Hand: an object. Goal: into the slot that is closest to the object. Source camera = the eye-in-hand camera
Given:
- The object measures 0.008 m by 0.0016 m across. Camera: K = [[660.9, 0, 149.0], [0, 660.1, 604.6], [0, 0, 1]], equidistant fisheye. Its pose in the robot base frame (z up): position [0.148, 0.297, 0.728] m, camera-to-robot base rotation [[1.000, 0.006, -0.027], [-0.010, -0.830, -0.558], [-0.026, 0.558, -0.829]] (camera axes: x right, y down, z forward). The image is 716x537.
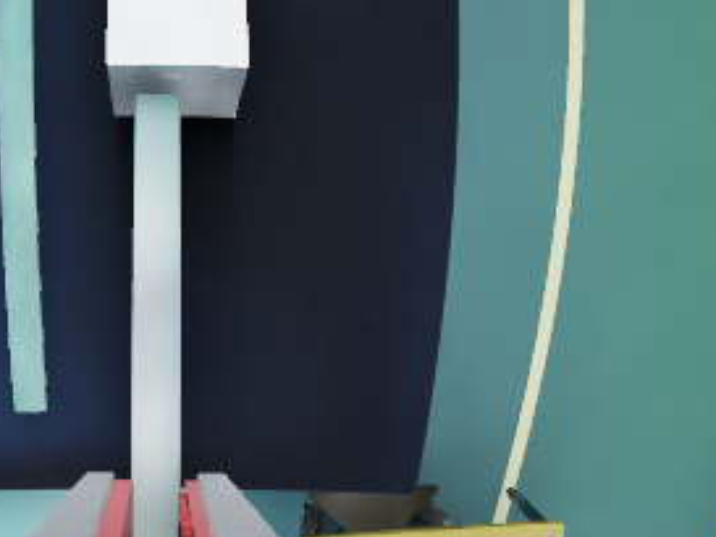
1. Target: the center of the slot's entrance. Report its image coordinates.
(158, 75)
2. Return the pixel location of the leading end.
(157, 96)
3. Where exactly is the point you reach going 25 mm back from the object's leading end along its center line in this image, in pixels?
(157, 207)
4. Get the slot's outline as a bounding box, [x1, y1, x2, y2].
[133, 72, 184, 79]
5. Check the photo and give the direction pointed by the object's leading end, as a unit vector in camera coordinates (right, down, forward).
[0.01, -0.99, -0.14]
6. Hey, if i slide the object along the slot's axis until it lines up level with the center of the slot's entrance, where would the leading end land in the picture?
(157, 87)
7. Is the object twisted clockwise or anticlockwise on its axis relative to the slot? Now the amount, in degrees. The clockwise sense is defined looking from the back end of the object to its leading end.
Unclear from this view: somewhere between 23° clockwise and 6° anticlockwise. A closer look or another angle would help.
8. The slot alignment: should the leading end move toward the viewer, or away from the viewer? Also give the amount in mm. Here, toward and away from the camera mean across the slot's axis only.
5 mm toward
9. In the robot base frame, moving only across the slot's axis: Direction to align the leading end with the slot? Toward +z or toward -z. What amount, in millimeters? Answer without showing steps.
5 mm +z
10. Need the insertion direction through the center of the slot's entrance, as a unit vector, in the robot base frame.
[0.00, 0.95, -0.32]
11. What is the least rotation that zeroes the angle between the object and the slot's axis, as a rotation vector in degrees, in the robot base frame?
[7, 0, 0]
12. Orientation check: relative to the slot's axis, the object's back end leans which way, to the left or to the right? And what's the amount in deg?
0°
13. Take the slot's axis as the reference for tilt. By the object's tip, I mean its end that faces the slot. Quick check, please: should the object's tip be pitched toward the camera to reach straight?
Yes
